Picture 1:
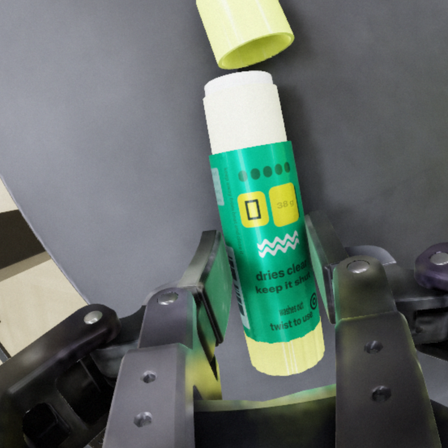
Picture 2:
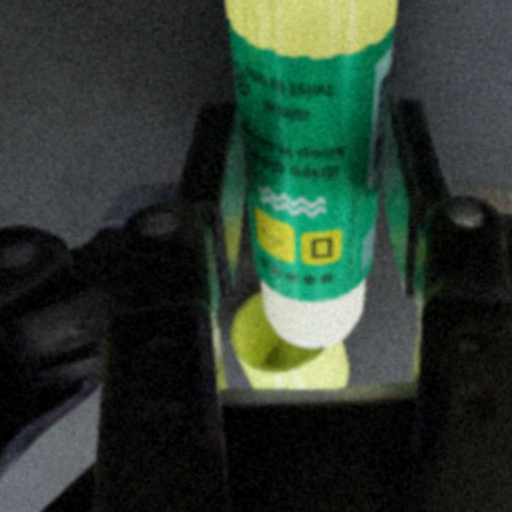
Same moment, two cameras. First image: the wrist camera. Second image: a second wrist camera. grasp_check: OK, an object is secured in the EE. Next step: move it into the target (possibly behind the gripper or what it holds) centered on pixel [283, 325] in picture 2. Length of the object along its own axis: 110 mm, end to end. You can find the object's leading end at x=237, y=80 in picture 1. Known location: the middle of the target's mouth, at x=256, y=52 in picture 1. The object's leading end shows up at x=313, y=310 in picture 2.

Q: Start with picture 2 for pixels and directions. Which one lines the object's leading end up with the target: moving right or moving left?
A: Left

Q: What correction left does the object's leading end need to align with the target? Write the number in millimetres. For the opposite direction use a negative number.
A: 9.4

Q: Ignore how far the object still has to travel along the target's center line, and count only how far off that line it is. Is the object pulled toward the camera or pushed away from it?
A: pulled

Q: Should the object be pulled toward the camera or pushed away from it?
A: pushed

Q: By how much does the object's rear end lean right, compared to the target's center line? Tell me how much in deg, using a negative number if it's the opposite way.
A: 10

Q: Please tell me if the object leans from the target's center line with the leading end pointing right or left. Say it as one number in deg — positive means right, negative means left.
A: -10

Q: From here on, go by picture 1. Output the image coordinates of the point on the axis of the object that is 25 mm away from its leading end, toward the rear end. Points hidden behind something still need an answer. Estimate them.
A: x=249, y=148

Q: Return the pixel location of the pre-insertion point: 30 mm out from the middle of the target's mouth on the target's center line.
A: x=285, y=126

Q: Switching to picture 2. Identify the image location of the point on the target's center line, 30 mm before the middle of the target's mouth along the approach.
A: x=258, y=260

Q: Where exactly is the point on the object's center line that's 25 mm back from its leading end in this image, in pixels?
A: x=313, y=253

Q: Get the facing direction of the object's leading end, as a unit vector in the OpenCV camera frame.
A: [-0.06, 0.68, 0.73]

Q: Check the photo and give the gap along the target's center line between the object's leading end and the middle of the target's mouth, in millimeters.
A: 8.6

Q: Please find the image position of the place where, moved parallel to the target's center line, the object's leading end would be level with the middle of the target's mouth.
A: x=319, y=327

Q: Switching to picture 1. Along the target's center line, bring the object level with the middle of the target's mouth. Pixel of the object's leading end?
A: x=229, y=59
